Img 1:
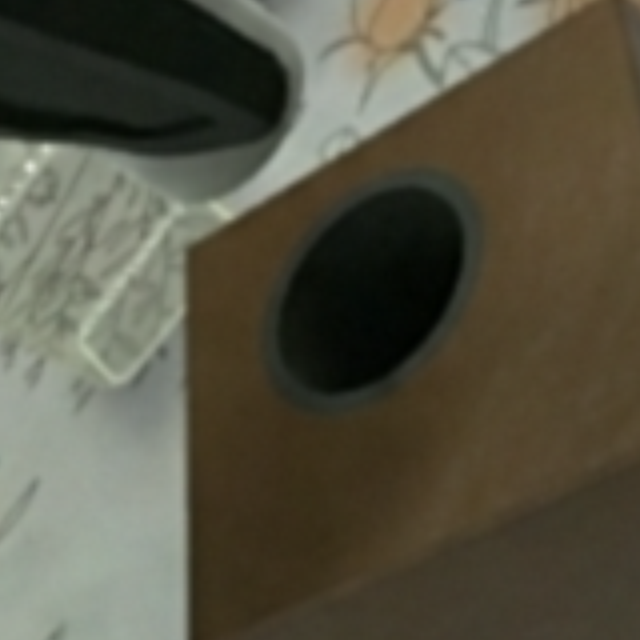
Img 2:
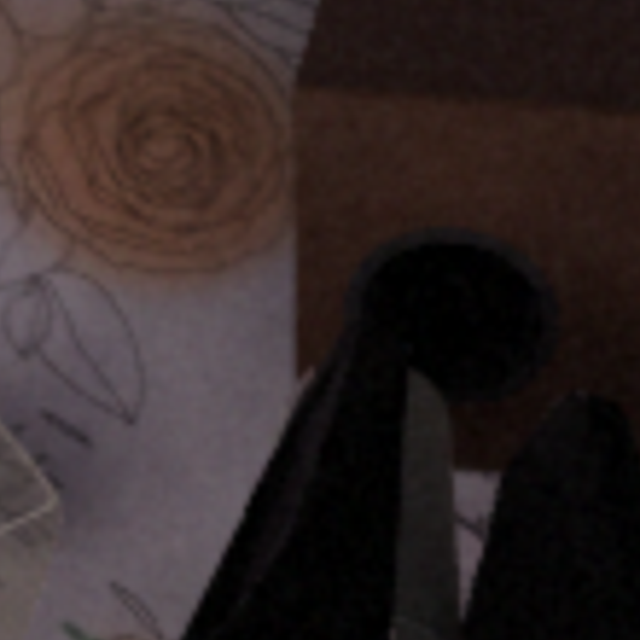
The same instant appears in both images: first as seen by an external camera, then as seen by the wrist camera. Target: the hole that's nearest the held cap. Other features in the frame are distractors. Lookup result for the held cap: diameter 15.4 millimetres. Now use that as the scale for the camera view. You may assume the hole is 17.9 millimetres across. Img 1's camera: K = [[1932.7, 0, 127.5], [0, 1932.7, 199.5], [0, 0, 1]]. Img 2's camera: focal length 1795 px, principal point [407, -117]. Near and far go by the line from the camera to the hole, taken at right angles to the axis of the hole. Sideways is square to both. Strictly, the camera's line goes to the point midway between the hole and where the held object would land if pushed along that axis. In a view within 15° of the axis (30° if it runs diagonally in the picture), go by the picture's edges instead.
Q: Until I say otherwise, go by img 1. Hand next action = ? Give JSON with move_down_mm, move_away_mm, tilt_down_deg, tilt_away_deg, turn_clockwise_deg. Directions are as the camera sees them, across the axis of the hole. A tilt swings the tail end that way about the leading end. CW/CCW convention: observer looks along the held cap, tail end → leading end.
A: {"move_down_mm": 3.8, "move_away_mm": -5.6, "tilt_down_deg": -3, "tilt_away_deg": 6, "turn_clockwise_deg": 0}
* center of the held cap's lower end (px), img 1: [228, 114]
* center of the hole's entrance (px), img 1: [367, 288]
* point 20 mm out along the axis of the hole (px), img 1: [189, 151]
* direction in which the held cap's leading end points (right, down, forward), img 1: [0.68, 0.42, 0.61]
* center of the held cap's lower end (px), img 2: [363, 421]
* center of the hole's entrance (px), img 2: [451, 318]
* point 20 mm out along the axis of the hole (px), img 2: [434, 460]
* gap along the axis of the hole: 15.8 mm
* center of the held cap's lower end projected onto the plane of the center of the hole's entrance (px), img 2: [382, 312]
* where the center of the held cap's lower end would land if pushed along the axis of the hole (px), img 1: [362, 221]
